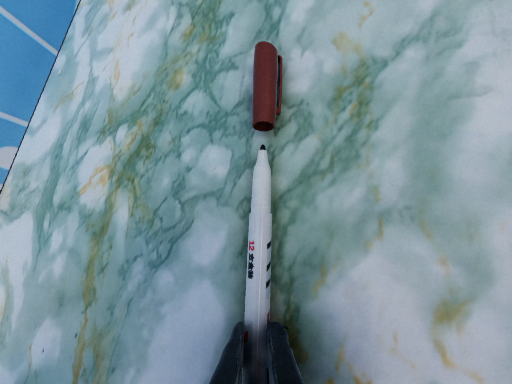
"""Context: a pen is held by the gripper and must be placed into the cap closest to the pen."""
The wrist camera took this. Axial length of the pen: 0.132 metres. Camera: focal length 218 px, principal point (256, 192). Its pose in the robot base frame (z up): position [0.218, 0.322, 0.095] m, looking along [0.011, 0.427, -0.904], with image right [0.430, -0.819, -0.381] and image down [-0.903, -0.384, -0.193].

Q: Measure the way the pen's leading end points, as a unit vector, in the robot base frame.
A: [0.91, 0.42, 0.01]
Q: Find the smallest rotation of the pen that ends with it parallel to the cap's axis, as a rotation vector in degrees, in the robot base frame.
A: [0, 0, 0]
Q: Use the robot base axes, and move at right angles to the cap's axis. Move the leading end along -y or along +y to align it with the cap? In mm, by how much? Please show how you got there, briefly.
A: Move right ≈ -0.1 mm, along [0.40, -0.84, -0.37]
Move to the far side ≈ -2.1 mm, along [-0.14, 0.34, -0.93]
y: -0.1 × -0.84 + -2.1 × 0.34 = -0.6 mm
Answer: 0.6 mm -y
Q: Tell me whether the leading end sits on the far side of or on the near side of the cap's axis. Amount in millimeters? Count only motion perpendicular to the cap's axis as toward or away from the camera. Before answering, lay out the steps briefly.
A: Leading end at (263, 144), cap at (263, 126)
Gap along the axis ≈ 8.0 mm
Pushed straight in, it lands at (263, 128)
Its miss has a component of 2.1 px to the far side
Scale that way ≈ 0.99 px/mm
Offset = 2.1 / 0.99 = 2.1 mm
Answer: 2.1 mm to the far side
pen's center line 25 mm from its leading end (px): (261, 196)
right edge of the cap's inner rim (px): (273, 126)
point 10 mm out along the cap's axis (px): (262, 146)
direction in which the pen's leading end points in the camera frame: [0.04, -0.98, 0.18]
